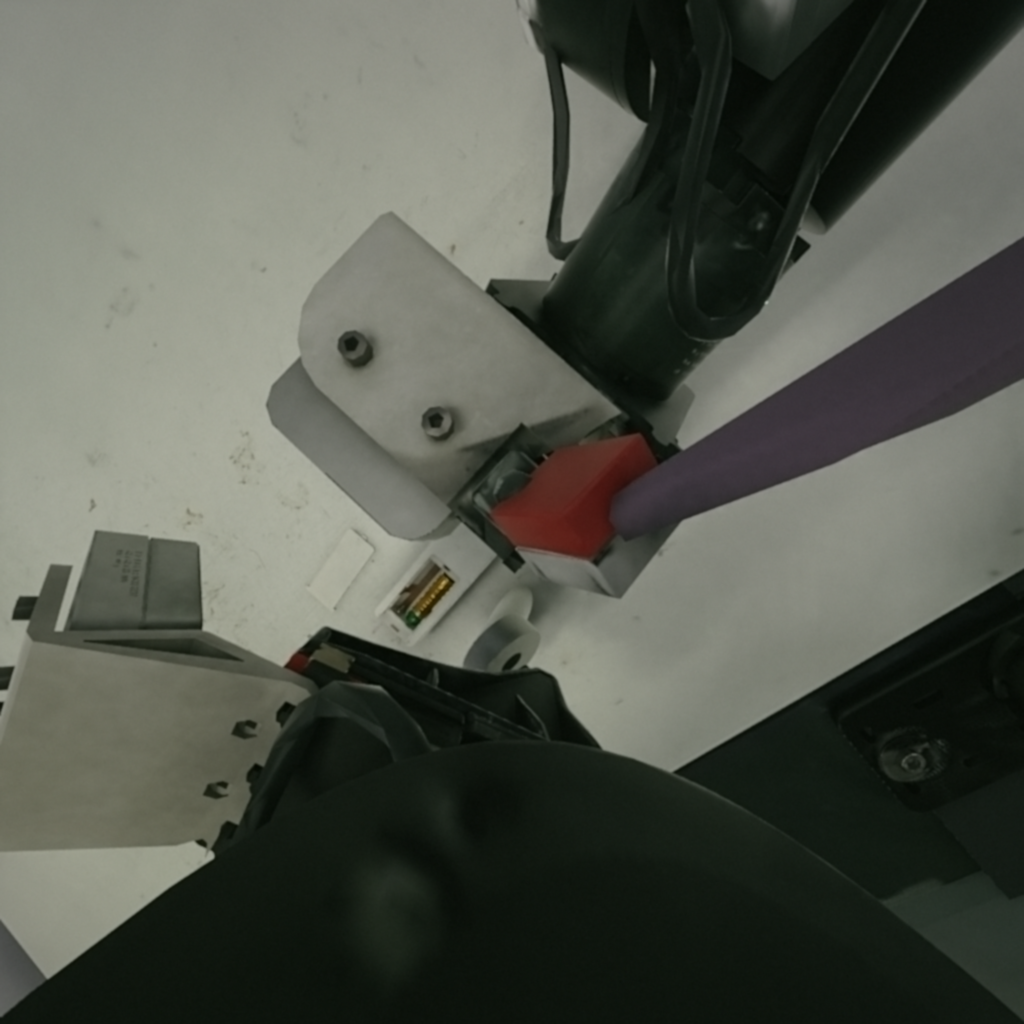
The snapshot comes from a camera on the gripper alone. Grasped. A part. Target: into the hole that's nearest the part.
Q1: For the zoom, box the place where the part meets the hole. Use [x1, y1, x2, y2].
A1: [460, 600, 560, 700]
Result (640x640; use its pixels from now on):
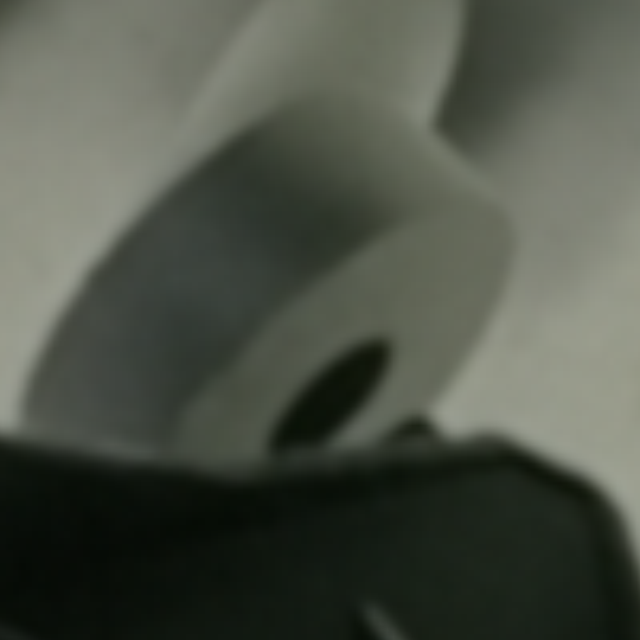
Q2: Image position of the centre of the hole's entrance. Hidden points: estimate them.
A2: (329, 403)
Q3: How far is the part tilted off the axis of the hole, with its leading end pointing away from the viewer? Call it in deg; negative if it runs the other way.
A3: -1
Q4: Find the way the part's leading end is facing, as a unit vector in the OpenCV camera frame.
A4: [-0.66, -0.52, 0.54]
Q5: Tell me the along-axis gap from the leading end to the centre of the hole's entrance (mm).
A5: 8.4
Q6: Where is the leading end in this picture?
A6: (374, 448)
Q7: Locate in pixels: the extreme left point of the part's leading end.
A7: (329, 494)
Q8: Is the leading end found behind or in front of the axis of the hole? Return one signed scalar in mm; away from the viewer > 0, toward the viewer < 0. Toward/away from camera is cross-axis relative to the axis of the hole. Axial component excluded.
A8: -9.0
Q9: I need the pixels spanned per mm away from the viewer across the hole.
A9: 4.1
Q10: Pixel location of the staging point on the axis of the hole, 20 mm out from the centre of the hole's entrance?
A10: (491, 585)
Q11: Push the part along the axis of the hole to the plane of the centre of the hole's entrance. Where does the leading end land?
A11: (306, 372)
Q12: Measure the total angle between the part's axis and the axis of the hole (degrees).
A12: 1
